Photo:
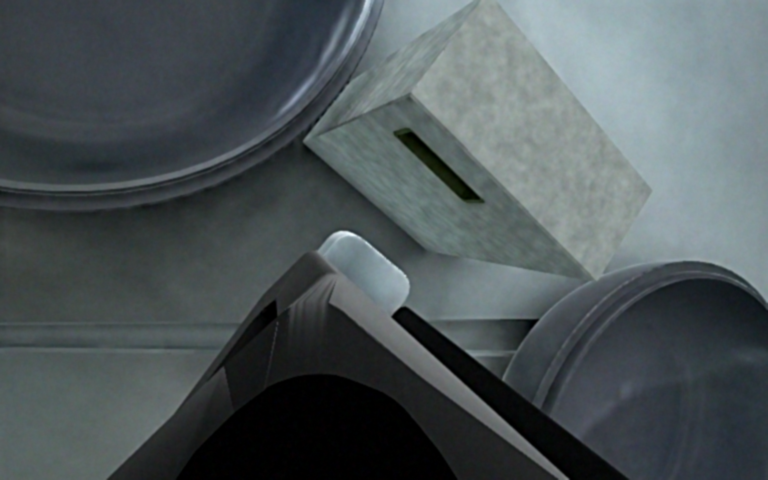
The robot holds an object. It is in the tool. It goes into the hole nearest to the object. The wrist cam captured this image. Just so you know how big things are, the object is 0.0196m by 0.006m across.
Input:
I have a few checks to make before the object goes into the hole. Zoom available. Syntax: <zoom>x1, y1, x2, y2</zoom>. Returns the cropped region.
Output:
<zoom>300, 70, 570, 340</zoom>
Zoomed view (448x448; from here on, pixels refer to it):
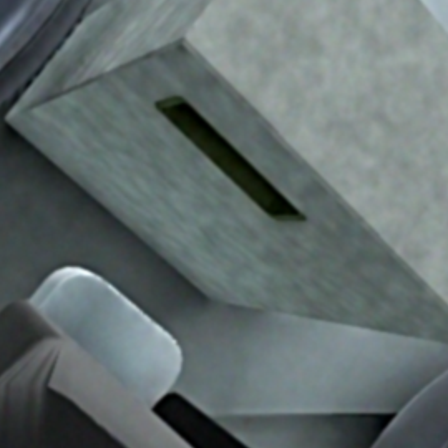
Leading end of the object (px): (131, 305)
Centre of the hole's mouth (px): (230, 162)
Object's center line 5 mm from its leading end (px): (105, 338)
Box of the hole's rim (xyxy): [158, 101, 301, 215]
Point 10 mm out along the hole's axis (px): (185, 224)
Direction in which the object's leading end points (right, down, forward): [0.61, -0.79, 0.12]
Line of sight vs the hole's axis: 68.8°
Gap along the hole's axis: 22.3 mm
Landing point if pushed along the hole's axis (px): (233, 163)

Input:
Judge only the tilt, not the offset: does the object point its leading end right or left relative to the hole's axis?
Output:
Right

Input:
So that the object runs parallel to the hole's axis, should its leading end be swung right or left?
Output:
Left

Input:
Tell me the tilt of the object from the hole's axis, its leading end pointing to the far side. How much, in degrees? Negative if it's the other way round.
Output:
-4.0

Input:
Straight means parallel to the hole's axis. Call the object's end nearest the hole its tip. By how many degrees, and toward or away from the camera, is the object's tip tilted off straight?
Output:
4.0 degrees, toward the camera.
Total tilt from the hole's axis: 4.4°
